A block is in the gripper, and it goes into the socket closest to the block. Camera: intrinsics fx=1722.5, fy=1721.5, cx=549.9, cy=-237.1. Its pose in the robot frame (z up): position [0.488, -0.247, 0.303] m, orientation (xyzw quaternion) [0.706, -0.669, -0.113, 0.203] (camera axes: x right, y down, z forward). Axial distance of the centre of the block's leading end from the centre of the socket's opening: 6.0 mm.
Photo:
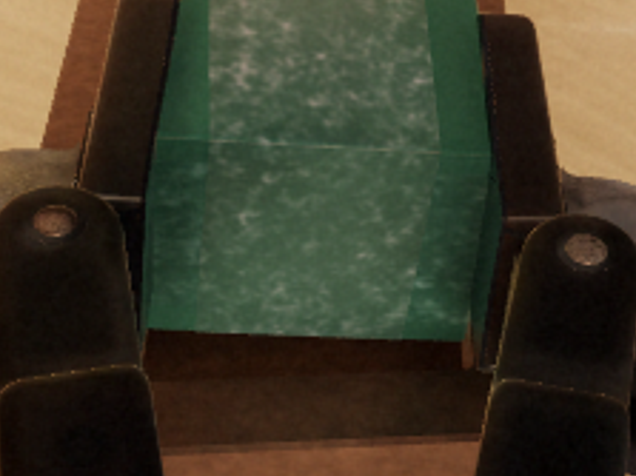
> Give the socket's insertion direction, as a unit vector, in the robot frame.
[-1.00, -0.04, 0.00]
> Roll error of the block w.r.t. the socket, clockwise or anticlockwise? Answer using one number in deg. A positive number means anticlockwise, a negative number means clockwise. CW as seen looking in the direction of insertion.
+2
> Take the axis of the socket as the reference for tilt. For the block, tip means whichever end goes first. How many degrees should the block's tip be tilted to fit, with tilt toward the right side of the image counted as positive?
8°
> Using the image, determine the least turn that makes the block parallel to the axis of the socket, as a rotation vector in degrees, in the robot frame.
[0, -1, 8]
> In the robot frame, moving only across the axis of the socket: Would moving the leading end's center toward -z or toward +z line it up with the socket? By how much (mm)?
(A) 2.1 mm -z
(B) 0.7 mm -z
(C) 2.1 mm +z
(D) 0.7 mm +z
A
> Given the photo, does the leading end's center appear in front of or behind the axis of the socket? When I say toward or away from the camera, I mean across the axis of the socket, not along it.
In front
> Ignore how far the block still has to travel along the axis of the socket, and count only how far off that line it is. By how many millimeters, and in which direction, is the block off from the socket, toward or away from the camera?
2.1 mm toward the camera
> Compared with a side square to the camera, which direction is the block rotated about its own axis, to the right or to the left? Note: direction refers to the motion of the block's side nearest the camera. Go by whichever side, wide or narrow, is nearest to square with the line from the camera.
Right
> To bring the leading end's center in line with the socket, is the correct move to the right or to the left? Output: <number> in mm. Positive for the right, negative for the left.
+0.1
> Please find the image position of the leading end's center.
(300,220)
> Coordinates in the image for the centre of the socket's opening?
(302,246)
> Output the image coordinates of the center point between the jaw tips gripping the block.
(323,61)
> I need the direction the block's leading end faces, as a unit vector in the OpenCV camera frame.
[-0.18, 0.90, 0.41]
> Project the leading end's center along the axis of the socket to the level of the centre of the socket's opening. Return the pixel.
(301,258)
